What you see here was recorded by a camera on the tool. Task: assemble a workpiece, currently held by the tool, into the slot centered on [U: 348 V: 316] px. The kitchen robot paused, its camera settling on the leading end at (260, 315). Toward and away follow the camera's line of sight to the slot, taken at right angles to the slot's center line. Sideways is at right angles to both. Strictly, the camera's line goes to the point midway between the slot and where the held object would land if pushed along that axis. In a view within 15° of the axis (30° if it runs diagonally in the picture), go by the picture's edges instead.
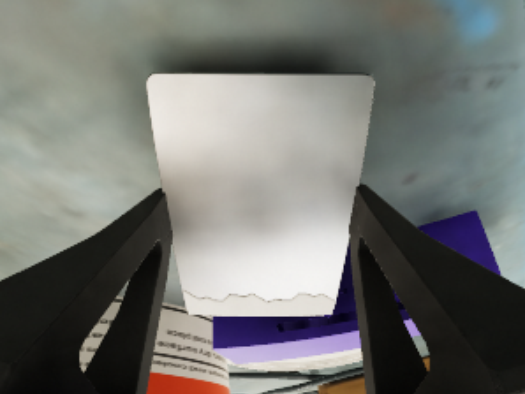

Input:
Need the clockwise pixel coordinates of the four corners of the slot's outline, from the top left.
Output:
(276, 323), (419, 296), (421, 304), (276, 332)

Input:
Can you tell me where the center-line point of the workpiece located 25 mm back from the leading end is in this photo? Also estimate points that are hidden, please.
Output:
(260, 273)

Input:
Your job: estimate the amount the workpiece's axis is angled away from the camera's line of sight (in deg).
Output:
32

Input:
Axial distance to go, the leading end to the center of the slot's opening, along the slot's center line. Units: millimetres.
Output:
9.8 mm

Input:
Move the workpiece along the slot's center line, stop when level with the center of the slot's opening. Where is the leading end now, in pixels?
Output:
(266, 322)

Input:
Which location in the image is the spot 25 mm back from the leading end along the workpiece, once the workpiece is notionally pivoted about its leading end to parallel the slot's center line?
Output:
(240, 291)

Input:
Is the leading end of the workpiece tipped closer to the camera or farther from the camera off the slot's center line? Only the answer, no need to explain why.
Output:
closer

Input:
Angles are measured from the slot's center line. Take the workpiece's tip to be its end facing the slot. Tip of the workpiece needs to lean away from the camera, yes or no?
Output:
Yes

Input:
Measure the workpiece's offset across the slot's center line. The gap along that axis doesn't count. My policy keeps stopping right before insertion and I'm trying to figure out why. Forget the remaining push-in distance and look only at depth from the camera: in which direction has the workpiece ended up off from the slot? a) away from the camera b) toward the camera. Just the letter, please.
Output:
a

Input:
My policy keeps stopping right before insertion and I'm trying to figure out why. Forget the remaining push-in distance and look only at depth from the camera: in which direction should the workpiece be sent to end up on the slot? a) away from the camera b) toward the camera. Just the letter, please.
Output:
b

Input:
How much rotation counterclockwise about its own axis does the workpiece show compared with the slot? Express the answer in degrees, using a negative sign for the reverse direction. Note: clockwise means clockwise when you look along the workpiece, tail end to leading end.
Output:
-1

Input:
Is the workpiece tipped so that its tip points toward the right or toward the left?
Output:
Its tip points toward the left.

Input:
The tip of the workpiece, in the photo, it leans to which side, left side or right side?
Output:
left

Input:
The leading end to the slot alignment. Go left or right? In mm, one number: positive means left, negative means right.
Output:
-26.6

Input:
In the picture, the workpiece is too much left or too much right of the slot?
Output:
Too much left
